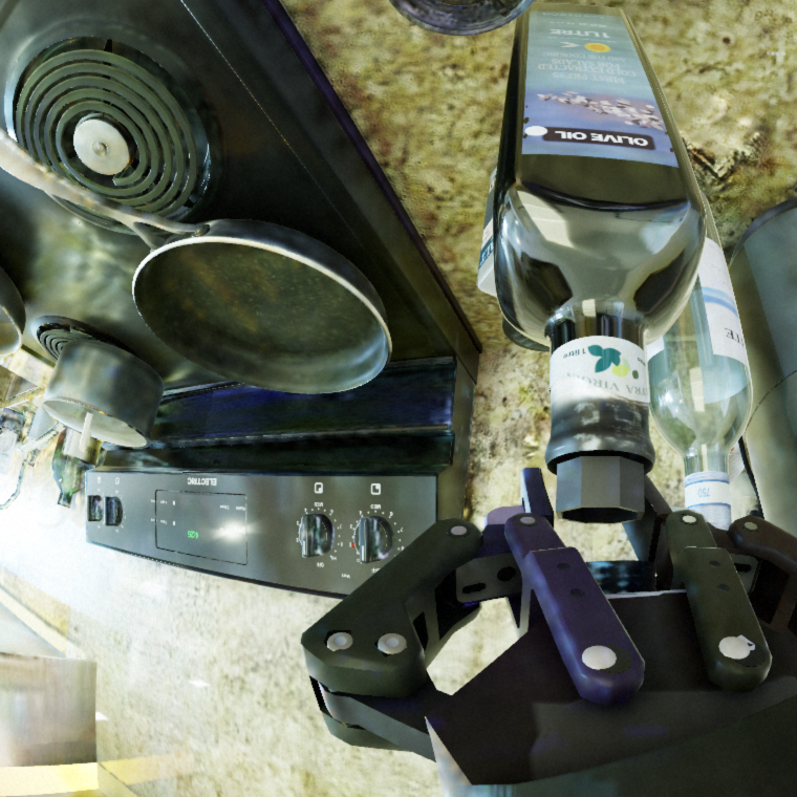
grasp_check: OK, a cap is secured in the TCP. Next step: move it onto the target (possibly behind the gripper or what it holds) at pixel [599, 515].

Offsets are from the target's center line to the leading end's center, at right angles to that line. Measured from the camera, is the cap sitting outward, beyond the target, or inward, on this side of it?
Outward
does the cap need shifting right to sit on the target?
no
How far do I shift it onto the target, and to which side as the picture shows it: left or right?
0.8 mm to the left
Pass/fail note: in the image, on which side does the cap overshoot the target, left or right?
Right
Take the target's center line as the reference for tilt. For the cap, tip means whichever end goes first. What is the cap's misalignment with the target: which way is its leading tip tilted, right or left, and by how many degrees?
Left, 3 degrees
